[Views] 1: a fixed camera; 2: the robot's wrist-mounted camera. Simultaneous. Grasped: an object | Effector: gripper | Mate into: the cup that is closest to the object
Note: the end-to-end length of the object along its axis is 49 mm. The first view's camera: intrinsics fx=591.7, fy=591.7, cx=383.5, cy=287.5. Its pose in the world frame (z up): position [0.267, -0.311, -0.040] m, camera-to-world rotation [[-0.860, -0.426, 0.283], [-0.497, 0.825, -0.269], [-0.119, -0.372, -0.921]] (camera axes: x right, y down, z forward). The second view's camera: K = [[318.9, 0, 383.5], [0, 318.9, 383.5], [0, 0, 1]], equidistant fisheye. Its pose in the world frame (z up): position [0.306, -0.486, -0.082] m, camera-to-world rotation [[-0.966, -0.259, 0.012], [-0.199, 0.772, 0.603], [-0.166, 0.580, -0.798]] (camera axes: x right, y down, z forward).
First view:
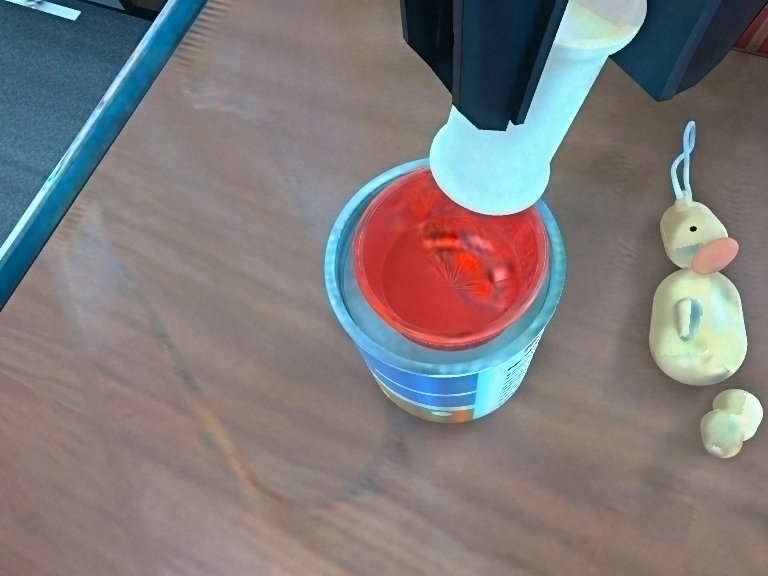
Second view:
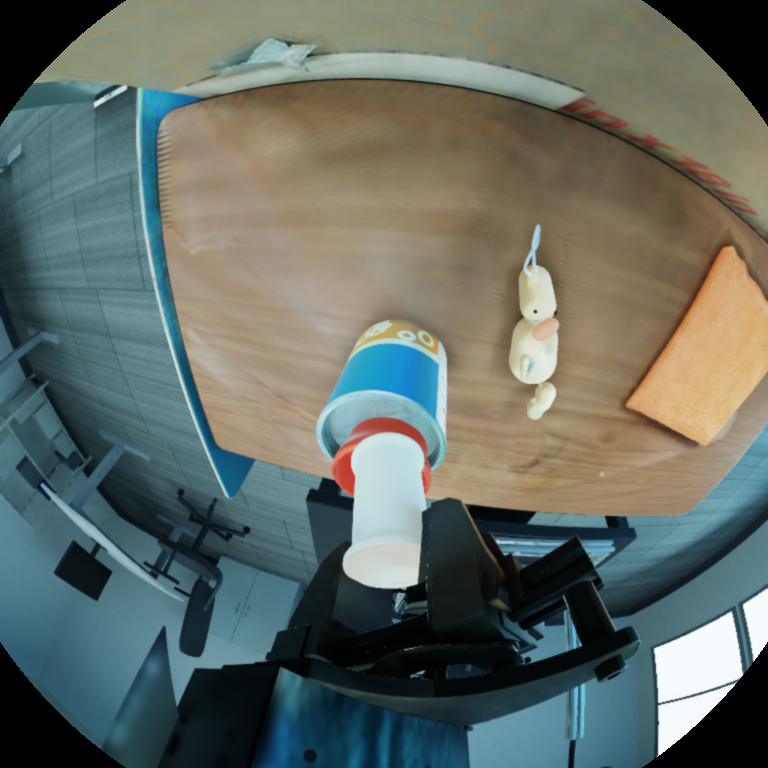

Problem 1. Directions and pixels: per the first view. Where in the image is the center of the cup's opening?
(448, 246)

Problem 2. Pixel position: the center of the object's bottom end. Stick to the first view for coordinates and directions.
(488, 165)

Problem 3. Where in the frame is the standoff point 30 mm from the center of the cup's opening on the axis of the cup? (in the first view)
(445, 179)

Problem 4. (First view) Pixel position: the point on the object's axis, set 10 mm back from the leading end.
(499, 138)

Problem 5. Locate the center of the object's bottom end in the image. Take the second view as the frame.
(387, 460)

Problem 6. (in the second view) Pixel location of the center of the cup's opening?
(380, 480)

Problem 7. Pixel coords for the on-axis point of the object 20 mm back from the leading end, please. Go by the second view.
(389, 497)

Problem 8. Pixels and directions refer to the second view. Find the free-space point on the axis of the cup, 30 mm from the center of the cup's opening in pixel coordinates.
(367, 536)

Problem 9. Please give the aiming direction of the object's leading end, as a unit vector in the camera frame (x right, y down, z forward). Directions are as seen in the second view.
[-0.02, -0.47, 0.88]

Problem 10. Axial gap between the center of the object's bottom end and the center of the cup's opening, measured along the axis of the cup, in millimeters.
5.2 mm

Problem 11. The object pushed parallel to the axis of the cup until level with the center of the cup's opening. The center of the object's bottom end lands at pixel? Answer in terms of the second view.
(389, 451)

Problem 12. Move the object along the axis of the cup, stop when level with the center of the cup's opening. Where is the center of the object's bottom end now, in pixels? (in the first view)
(487, 177)

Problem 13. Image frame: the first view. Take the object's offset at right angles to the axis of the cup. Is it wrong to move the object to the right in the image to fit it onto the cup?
Yes

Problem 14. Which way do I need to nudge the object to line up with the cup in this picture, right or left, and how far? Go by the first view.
Left, 9.0 mm

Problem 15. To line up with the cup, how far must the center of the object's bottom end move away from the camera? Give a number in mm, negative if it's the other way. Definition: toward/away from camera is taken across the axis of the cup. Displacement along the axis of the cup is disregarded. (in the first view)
-19.4

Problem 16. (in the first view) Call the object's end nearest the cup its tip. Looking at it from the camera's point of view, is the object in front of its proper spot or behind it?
behind

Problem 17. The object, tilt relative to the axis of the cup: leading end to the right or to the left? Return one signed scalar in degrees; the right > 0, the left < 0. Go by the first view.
-12
